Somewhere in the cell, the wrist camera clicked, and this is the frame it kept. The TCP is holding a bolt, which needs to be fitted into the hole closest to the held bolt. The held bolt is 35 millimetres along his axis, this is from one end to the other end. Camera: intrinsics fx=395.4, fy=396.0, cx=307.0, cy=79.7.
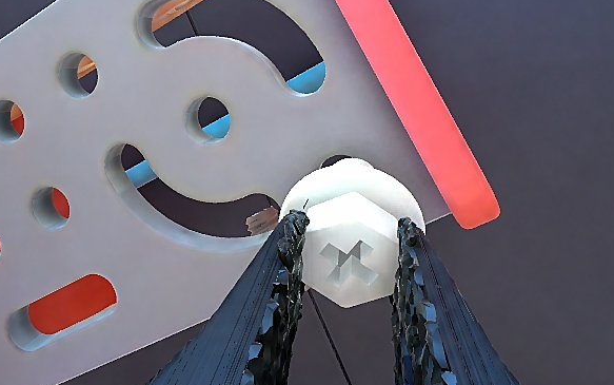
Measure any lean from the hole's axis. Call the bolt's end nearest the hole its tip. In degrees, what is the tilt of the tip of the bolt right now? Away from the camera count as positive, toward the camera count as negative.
-11°
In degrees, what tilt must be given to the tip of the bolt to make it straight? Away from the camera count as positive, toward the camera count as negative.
+11°
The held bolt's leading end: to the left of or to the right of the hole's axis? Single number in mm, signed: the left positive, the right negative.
-3
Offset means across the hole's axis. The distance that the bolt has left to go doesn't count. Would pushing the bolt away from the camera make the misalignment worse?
No
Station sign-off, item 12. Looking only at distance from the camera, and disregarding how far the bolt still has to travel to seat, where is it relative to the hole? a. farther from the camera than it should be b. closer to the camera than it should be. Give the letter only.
b
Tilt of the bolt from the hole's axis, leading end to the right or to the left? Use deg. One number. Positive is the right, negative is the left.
-7
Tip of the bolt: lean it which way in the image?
Right
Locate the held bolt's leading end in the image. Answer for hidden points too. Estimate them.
(353, 177)
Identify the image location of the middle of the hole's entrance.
(341, 180)
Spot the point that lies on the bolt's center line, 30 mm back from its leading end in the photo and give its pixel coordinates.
(351, 246)
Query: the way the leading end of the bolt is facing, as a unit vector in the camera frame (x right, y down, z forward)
[0.13, -0.28, 0.95]
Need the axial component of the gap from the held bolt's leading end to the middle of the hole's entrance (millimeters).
5 mm
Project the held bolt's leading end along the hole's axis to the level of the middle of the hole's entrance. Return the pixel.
(354, 172)
